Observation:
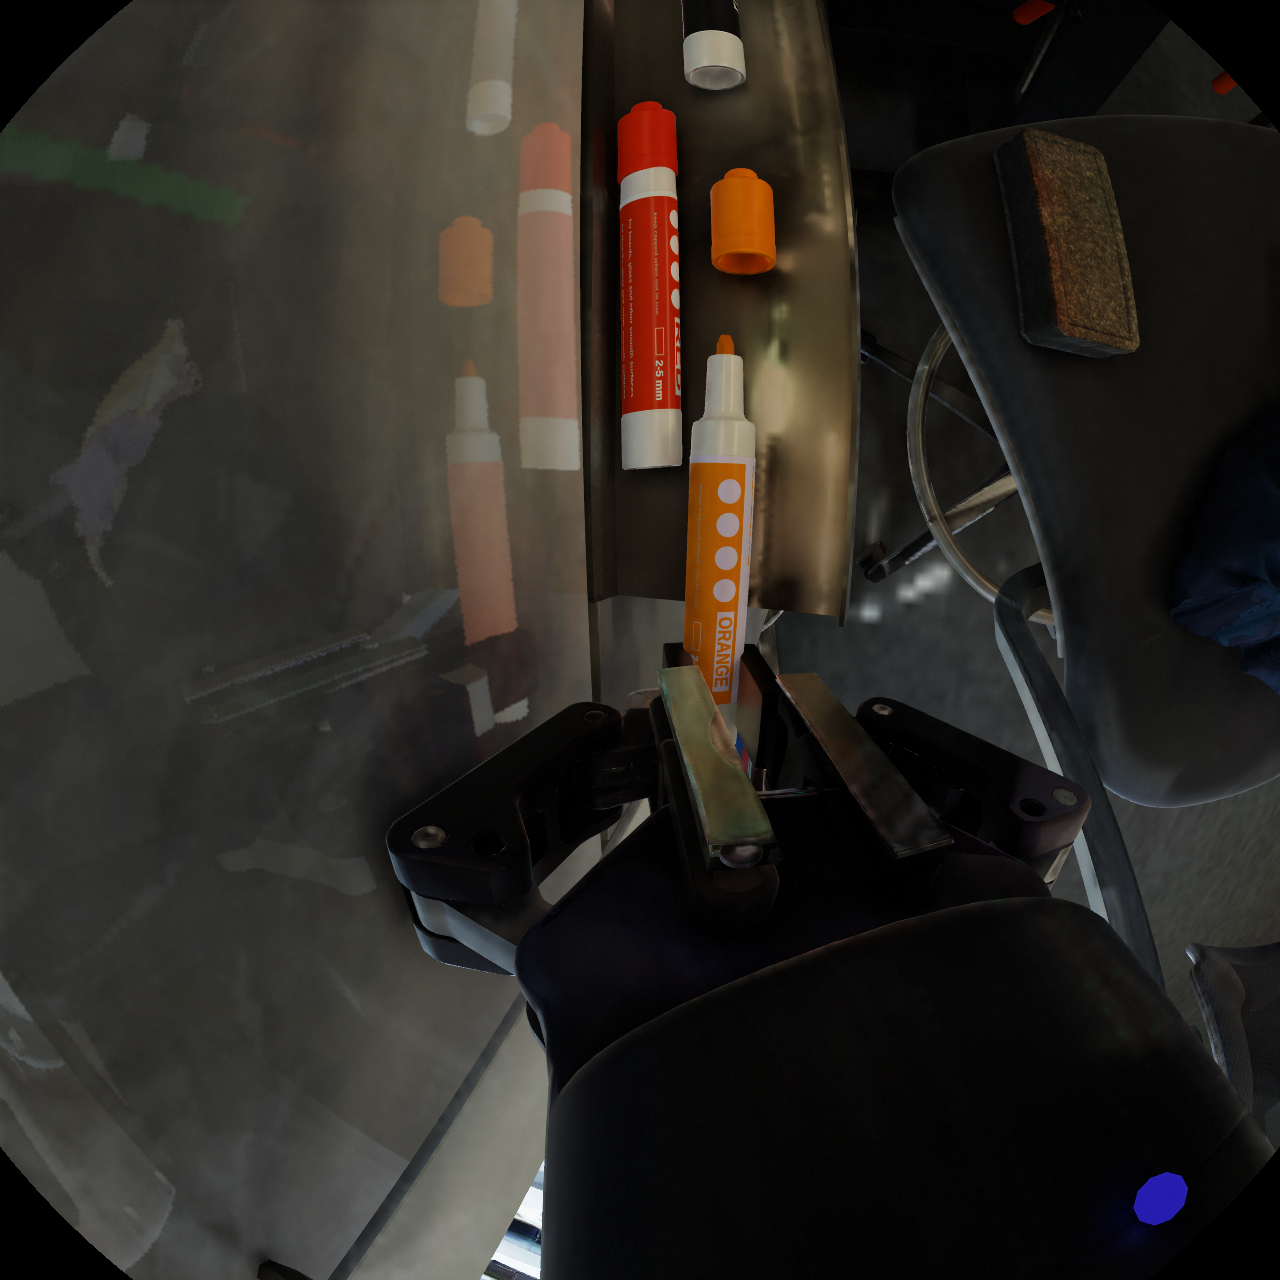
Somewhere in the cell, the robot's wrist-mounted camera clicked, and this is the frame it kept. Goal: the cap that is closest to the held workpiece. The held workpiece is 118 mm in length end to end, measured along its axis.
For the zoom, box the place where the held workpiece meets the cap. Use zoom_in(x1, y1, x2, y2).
zoom_in(570, 190, 850, 470)
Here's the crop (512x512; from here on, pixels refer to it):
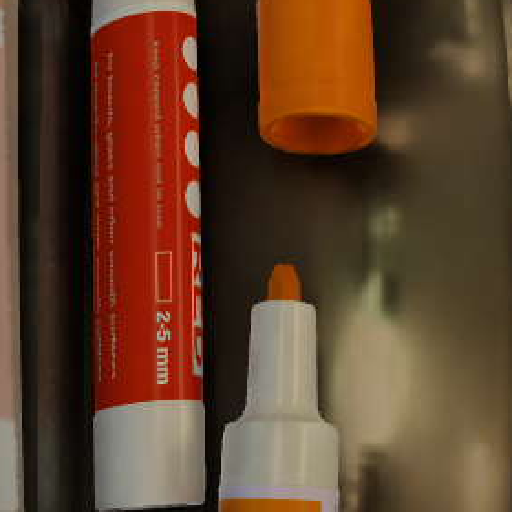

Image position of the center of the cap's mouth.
(318, 134)

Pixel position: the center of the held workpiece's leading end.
(284, 266)

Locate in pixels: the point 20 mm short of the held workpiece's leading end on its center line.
(284, 396)

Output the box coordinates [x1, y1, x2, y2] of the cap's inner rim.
[272, 116, 364, 150]

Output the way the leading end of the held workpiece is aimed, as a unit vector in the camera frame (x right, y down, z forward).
[0.01, -0.97, -0.26]

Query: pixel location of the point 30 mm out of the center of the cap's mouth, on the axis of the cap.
(324, 315)

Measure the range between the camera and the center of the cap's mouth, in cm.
16.8 cm

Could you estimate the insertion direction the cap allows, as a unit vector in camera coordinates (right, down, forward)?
[-0.01, -0.97, -0.26]

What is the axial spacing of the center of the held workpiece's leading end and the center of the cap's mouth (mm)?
23.1

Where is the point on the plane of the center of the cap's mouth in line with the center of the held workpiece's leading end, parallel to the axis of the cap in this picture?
(280, 126)

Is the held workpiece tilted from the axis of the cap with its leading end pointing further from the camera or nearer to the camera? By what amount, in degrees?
0.0°

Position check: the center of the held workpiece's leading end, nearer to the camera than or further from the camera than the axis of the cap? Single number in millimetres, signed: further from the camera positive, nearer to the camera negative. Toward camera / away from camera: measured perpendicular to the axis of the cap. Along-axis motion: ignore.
-3.1
